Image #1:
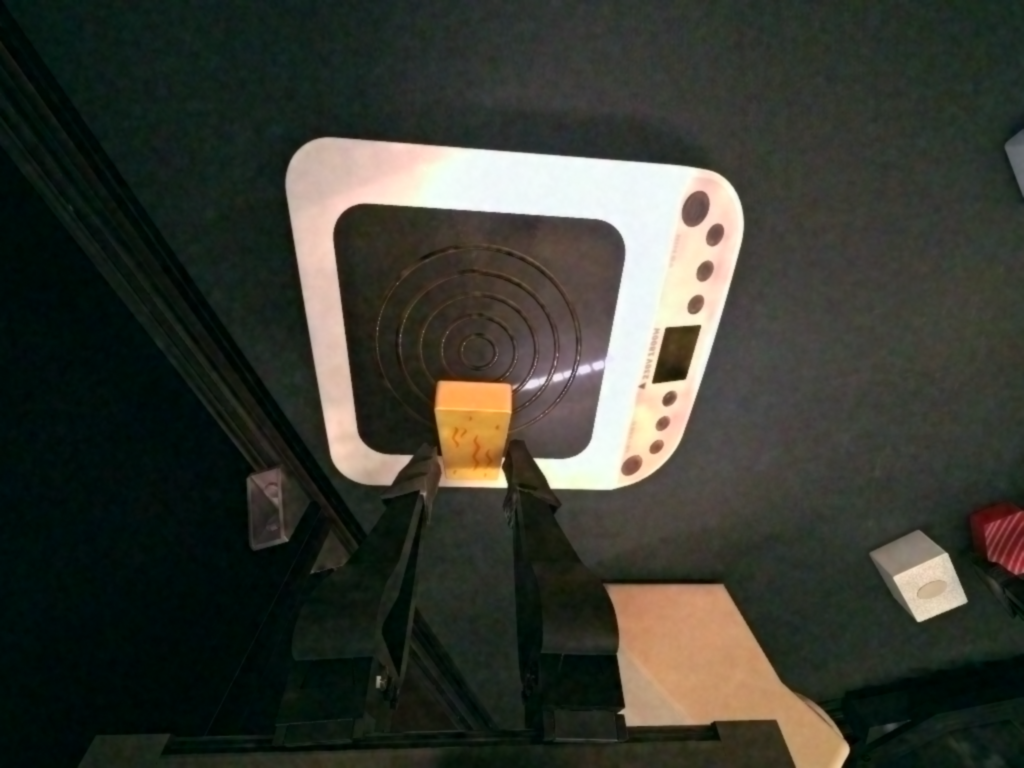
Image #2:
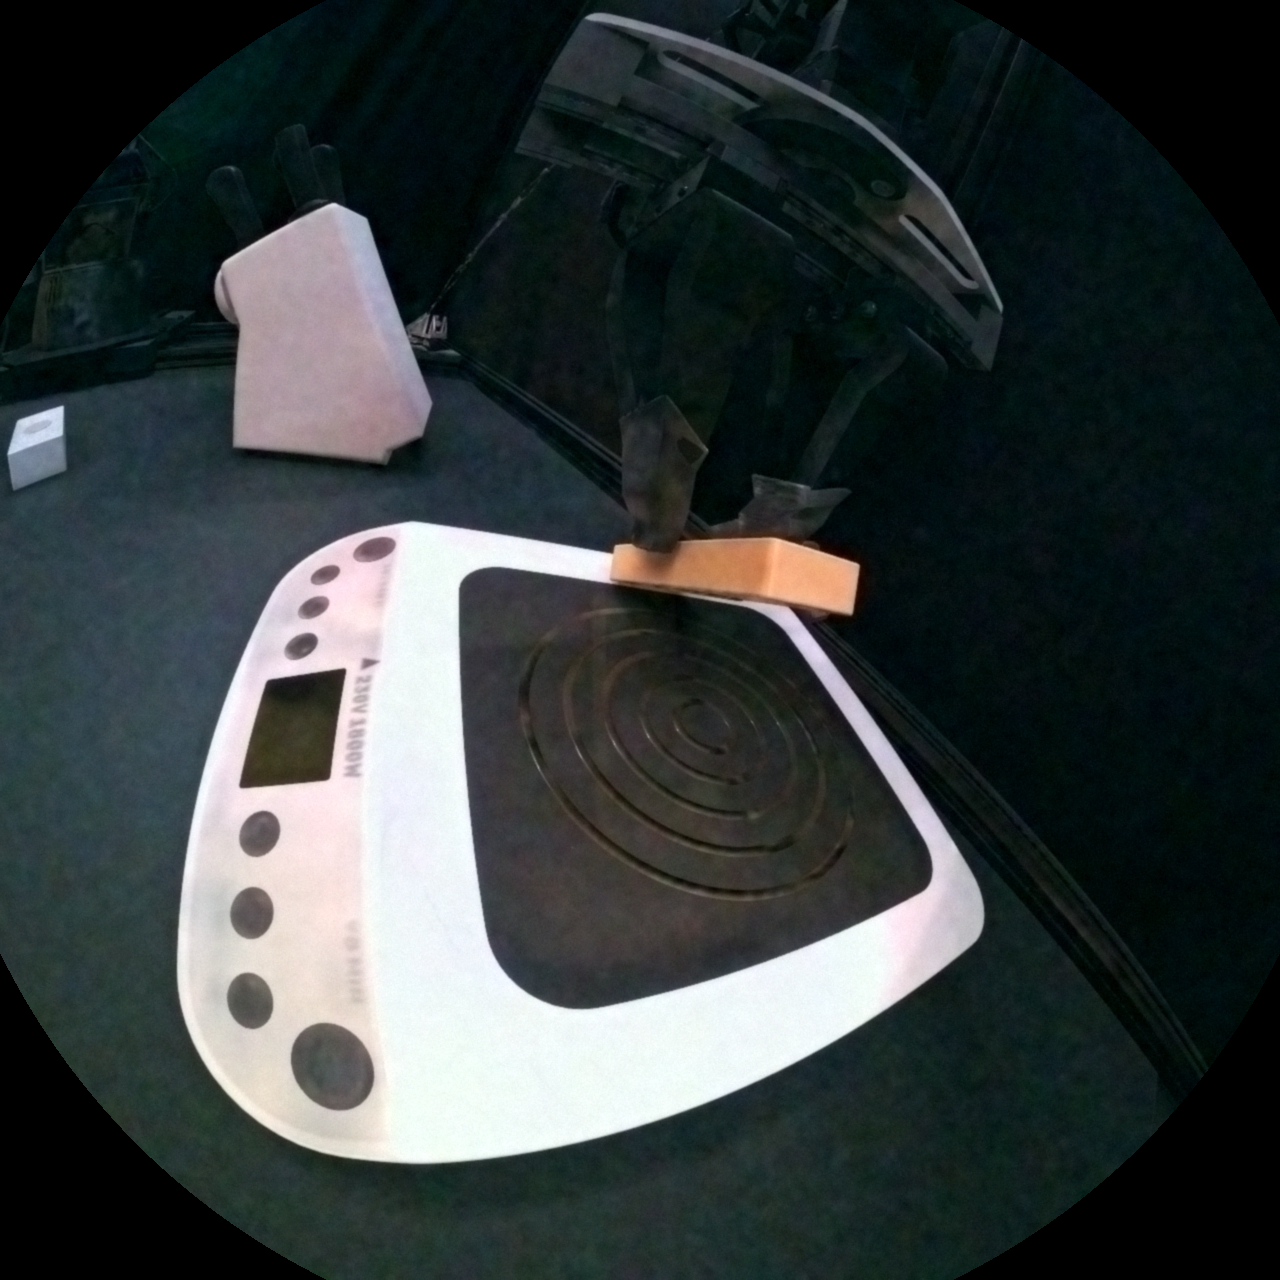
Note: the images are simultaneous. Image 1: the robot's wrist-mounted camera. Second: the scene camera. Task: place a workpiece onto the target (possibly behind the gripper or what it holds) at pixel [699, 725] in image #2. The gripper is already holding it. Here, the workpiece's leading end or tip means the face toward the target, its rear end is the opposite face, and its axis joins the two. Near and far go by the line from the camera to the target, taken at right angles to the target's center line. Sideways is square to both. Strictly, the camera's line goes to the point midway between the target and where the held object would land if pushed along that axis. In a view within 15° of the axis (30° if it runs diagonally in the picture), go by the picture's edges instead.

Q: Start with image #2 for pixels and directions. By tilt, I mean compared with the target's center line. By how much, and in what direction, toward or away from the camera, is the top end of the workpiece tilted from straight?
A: 25° away from the camera
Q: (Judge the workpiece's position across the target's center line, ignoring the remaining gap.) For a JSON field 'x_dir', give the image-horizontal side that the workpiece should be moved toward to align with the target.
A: right
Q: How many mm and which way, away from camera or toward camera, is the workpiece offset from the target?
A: 20.6 mm away from the camera.
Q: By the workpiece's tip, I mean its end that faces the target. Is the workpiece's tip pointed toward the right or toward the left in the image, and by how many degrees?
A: Toward the right, 21°
